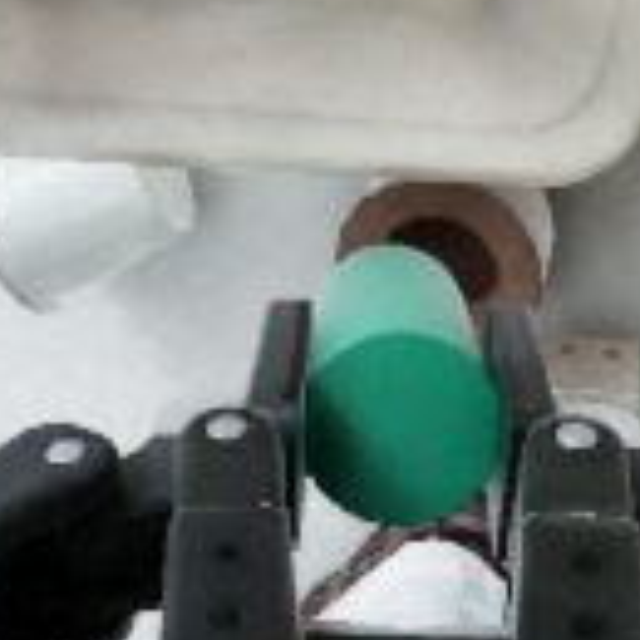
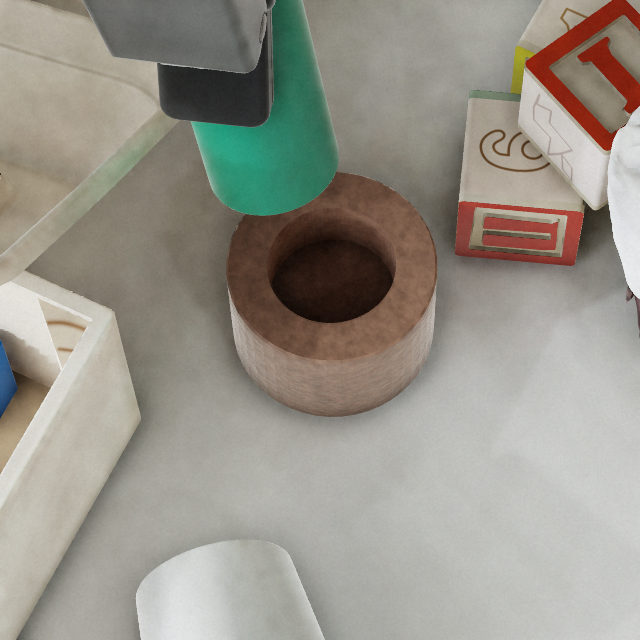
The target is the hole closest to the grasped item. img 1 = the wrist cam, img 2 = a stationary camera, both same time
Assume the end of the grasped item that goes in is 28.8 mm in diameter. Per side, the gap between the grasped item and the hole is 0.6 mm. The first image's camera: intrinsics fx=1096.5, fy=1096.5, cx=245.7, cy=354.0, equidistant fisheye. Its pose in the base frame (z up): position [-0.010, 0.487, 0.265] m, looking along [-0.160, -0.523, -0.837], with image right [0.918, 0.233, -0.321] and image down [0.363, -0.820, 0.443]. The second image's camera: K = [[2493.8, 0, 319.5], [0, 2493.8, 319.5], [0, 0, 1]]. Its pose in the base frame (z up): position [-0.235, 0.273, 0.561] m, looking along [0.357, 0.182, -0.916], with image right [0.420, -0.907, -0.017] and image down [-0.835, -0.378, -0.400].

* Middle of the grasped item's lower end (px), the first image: (390, 319)
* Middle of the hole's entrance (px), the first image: (436, 277)
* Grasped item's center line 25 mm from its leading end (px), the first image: (392, 356)
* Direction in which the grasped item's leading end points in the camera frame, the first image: [0.11, -0.28, 0.96]
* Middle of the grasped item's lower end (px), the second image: (274, 165)
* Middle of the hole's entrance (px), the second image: (331, 264)
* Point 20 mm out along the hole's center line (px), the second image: (330, 227)
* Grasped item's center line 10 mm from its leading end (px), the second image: (265, 135)
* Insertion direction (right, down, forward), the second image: [0.02, 0.40, 0.92]
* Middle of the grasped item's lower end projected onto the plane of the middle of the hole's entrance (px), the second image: (281, 261)
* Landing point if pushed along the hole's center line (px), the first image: (434, 229)
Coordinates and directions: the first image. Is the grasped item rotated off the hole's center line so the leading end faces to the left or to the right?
Left
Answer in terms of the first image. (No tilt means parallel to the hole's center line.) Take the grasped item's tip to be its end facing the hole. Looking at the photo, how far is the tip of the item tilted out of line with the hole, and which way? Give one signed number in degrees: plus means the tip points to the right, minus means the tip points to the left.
-7.6°
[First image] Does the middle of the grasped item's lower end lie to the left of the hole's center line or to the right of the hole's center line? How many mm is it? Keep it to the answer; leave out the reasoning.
5.0 mm left
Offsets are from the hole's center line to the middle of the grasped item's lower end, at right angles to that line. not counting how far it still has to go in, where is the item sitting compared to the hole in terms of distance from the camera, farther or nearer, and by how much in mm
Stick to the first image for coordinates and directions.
nearer, 10.6 mm
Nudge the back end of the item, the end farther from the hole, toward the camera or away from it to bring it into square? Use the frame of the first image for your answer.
Away from it
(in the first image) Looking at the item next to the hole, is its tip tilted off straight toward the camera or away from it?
Its tip is tilted off away from the camera.
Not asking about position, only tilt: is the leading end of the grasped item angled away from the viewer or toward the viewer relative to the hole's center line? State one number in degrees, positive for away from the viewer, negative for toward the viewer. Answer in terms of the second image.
-14.7
